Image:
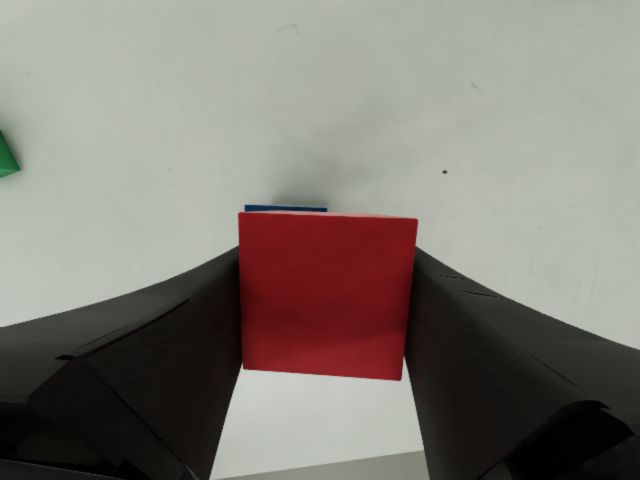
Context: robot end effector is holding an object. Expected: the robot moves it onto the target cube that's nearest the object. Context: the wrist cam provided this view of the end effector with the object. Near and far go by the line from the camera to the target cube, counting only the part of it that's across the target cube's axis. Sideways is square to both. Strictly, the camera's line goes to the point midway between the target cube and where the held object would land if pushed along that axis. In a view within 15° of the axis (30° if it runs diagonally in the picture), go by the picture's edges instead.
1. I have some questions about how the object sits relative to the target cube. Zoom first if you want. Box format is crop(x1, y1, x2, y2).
crop(220, 110, 550, 440)
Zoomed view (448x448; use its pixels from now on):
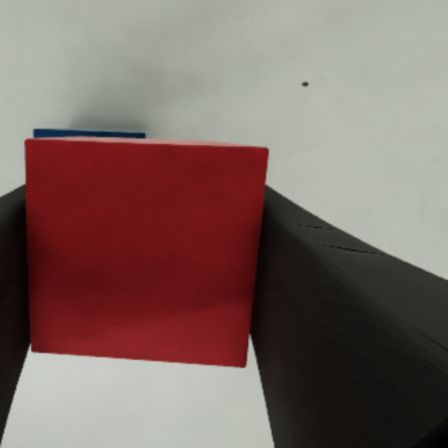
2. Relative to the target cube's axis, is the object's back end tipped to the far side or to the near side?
near side
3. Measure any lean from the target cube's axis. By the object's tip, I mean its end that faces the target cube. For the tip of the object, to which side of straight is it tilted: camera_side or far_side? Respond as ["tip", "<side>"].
["tip", "far_side"]
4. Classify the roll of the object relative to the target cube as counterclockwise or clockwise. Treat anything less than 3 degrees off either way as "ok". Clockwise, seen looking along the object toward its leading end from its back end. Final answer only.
ok
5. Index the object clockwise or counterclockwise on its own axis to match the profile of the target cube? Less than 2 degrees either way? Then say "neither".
neither
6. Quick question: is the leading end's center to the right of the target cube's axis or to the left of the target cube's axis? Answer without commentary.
right
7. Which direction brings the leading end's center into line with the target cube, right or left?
left
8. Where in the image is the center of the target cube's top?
[88, 186]
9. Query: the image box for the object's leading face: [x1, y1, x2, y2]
[81, 136, 213, 266]
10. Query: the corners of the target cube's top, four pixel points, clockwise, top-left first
[31, 127], [146, 132], [141, 242], [35, 235]
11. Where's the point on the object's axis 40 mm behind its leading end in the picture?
[141, 241]
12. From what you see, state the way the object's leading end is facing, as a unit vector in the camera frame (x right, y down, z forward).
[0.05, -0.15, 0.99]
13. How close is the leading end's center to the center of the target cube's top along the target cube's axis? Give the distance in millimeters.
16 mm
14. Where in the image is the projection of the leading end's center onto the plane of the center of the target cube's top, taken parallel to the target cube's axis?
[145, 193]
